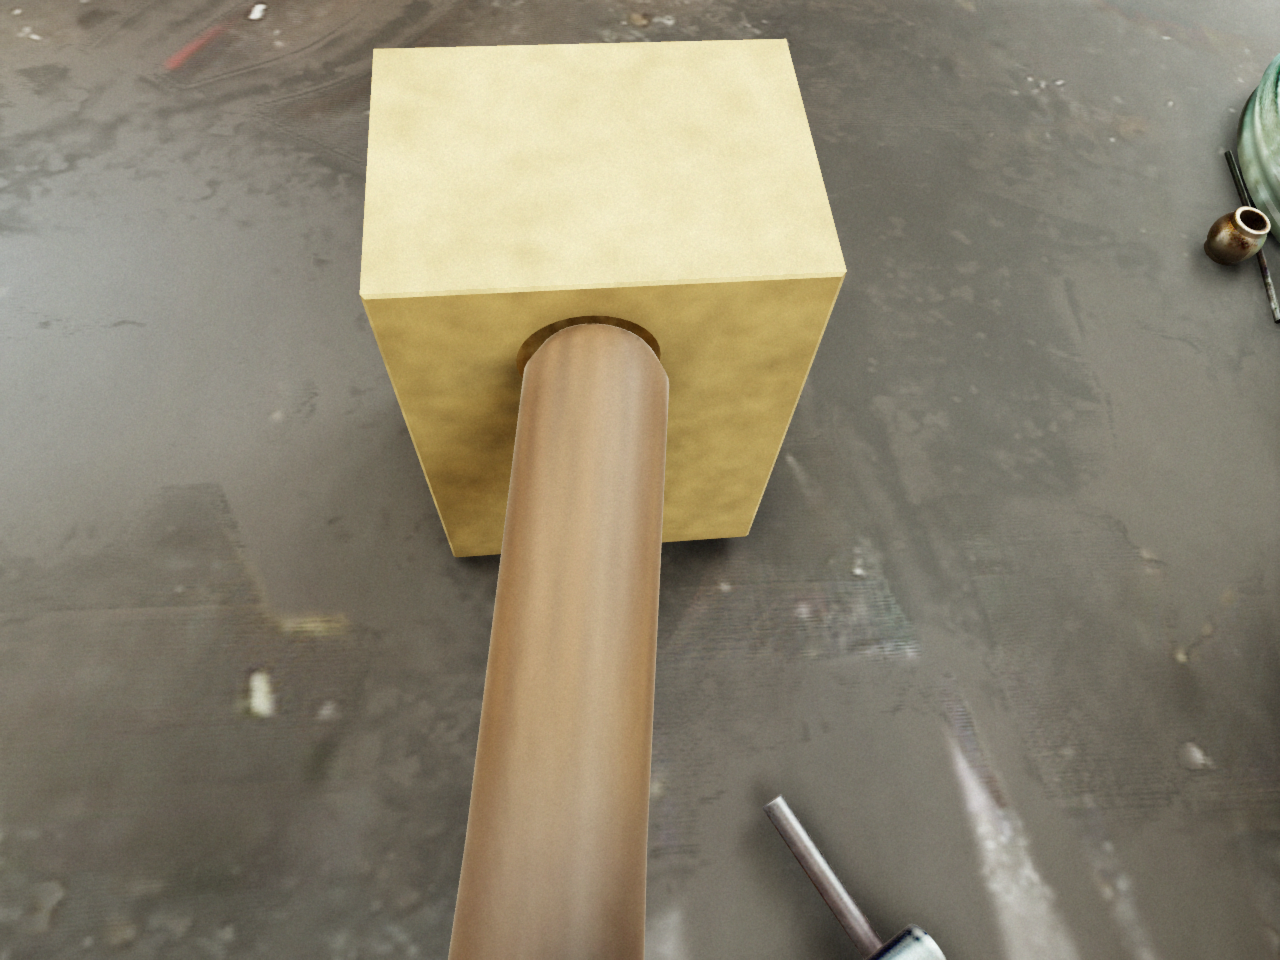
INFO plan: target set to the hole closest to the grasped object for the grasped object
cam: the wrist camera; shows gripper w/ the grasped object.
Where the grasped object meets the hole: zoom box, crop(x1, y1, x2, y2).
crop(140, 30, 930, 820)
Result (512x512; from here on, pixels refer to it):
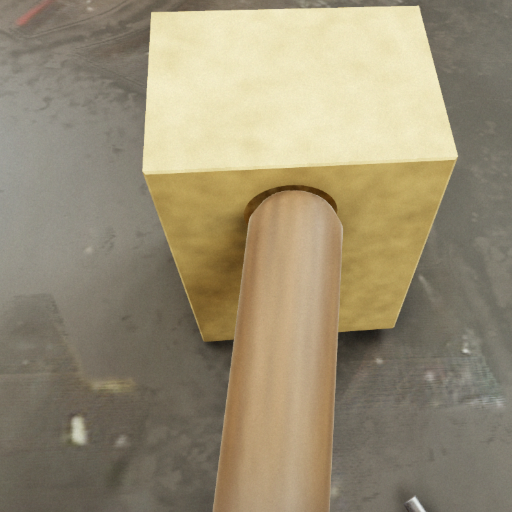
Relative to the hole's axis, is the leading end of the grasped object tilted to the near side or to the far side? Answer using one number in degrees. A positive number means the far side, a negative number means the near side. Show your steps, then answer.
If it were straight, the grasped object would be seen about 55° from end-on
It's seen about 54° from end-on
Its tail end leans 55 - 54 = 1° to the near side, so its leading end points to the far side
Answer: 1
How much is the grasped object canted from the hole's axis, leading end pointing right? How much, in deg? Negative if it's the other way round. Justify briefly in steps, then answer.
Leading end at (297, 211)
50 mm back along its center line: (278, 418)
If it were straight, that would be at (316, 419)
The difference has a component of 37.6 px left
At about 5.1 px/mm, that's 37.6 / 5.1 = 7.4 mm
Its tail end leans asin(7.4 / 50) = 9° that way, so its leading end points right
Answer: 9
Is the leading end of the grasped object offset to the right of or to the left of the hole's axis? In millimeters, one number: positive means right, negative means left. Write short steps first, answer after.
Leading end at (297, 211), hole at (290, 214)
Gap along the axis ≈ 2.1 mm
Pushed straight in, it lands at (296, 204)
Its miss has a component of 6.6 px right
Scale that way ≈ 4.15 px/mm
Offset = 6.6 / 4.15 = 1.6 mm
Answer: 1.6
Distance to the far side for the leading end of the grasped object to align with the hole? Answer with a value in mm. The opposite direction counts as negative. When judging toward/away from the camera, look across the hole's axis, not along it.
3.9
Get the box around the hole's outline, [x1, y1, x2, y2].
[244, 185, 337, 239]
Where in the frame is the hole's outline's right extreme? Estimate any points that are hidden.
(337, 210)
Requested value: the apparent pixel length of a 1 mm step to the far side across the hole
2.4
